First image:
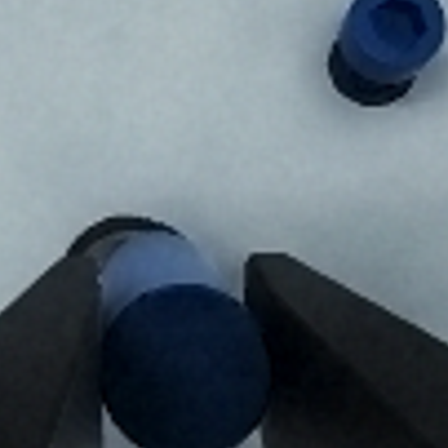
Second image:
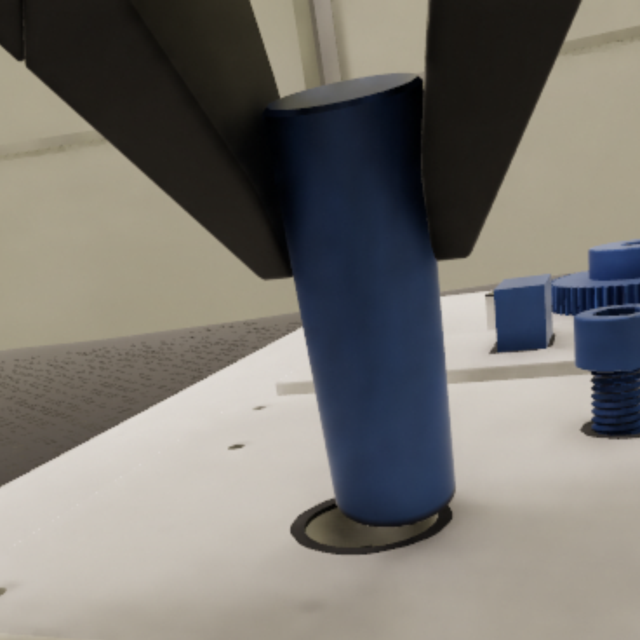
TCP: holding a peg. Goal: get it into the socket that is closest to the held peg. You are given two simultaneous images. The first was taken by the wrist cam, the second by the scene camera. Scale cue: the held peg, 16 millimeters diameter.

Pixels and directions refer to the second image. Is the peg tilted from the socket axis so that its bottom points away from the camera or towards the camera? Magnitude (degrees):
14 degrees away
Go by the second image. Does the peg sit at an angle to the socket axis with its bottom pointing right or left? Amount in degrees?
1 degree right
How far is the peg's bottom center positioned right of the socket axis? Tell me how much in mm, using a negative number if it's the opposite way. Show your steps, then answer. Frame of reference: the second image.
Bottom at (395, 493), socket at (370, 519)
Gap along the axis ≈ 3.3 mm
Pushed straight in, it lands at (397, 516)
Its miss has a component of 27.4 px right
Scale that way ≈ 7.42 px/mm
Offset = 27.4 / 7.42 = 3.7 mm
=> 3.7
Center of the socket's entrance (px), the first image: (131, 293)
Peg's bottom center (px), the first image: (158, 289)
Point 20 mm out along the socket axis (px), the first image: (132, 280)
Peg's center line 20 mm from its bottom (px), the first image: (167, 315)
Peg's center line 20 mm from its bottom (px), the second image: (376, 356)
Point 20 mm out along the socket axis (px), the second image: (351, 374)
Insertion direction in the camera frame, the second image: [0.16, 0.93, 0.34]
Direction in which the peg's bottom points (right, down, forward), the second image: [0.19, 0.81, 0.55]
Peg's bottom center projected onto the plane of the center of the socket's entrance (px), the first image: (157, 291)
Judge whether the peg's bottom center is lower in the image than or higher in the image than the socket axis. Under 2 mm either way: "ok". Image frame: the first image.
ok
